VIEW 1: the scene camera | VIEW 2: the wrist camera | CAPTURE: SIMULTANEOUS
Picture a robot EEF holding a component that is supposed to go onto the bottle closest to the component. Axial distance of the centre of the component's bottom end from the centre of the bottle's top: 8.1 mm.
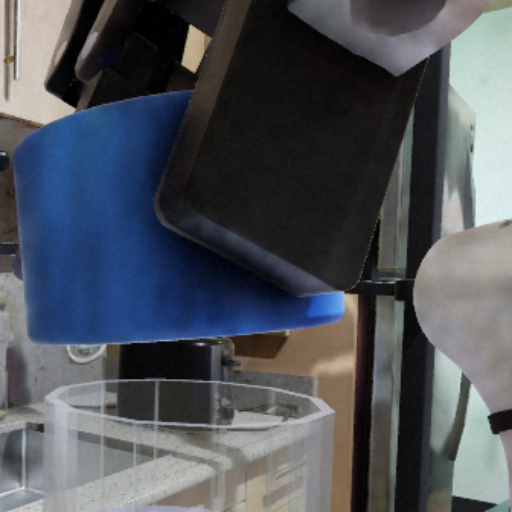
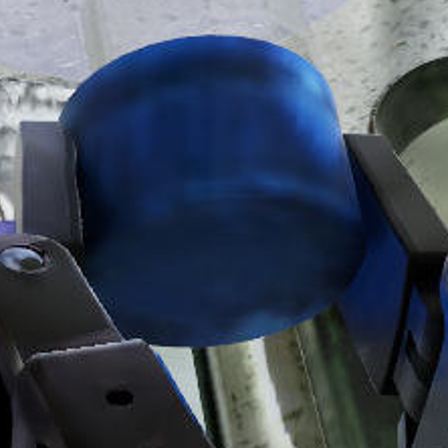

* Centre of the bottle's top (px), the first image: [182, 398]
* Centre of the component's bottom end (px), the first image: [180, 333]
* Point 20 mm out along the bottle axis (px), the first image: [186, 243]
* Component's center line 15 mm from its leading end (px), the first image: [172, 224]
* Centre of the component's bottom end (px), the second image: [195, 124]
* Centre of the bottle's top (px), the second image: [212, 94]
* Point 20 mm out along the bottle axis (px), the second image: [239, 196]
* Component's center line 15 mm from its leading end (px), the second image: [206, 210]
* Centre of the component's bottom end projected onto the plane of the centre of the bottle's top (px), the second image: [185, 84]
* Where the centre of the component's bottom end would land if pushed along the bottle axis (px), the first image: [179, 391]

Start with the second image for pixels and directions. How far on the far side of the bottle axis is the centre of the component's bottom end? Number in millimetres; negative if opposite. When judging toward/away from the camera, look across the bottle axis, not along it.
-4

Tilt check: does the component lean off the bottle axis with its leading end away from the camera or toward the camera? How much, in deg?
3.2 degrees toward

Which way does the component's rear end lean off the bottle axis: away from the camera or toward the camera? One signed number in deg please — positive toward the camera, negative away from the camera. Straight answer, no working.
-3.2

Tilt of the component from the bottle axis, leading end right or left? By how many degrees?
4.9 degrees right
